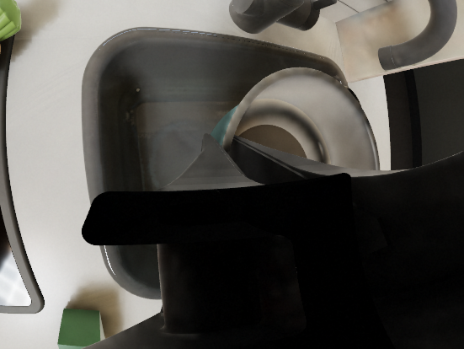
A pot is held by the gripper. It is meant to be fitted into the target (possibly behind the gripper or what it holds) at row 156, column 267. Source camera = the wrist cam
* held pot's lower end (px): (270, 178)
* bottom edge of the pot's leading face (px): (265, 243)
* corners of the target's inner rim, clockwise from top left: (96, 34), (342, 65), (352, 220), (128, 303)
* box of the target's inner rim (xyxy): [96, 34, 352, 303]
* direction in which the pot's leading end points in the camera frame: [-0.44, 0.10, 0.89]
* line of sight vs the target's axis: 37°
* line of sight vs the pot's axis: 35°
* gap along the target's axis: 4.6 mm
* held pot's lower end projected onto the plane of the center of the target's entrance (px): (266, 177)
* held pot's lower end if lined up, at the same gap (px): (271, 156)
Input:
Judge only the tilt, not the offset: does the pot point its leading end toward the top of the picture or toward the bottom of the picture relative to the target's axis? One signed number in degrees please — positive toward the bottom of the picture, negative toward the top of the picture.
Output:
4
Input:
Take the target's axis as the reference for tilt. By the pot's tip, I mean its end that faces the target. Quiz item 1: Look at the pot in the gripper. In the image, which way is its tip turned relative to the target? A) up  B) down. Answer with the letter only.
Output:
B
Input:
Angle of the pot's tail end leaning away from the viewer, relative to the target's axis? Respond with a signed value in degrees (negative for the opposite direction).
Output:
-4
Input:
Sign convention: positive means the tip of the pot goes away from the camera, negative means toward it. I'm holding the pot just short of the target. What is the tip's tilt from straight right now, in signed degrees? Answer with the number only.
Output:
4
